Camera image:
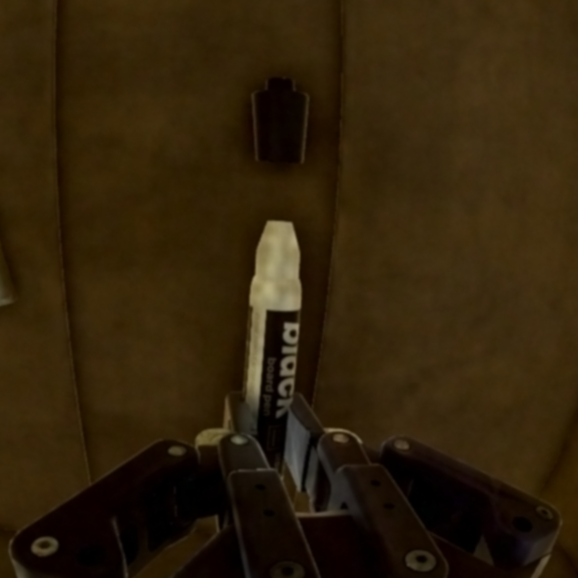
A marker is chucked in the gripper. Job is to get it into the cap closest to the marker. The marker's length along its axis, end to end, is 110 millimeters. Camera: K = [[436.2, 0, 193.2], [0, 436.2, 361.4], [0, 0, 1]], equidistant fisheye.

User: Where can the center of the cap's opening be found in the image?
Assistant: (279, 161)

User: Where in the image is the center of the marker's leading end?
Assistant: (279, 221)

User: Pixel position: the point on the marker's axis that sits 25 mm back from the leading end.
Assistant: (275, 295)

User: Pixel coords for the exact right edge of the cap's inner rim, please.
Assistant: (302, 162)

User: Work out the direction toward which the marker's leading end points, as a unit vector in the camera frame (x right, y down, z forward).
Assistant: [0.03, -0.96, -0.29]

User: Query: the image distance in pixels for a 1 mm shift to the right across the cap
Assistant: 3.1

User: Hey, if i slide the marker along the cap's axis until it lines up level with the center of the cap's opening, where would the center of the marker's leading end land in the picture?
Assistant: (281, 161)

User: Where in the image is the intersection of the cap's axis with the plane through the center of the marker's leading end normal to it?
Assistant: (277, 220)

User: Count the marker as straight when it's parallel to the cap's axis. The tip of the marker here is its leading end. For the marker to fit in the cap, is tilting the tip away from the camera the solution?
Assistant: No

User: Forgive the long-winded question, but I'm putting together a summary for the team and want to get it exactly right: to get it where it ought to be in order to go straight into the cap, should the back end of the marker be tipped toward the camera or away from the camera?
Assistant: Away
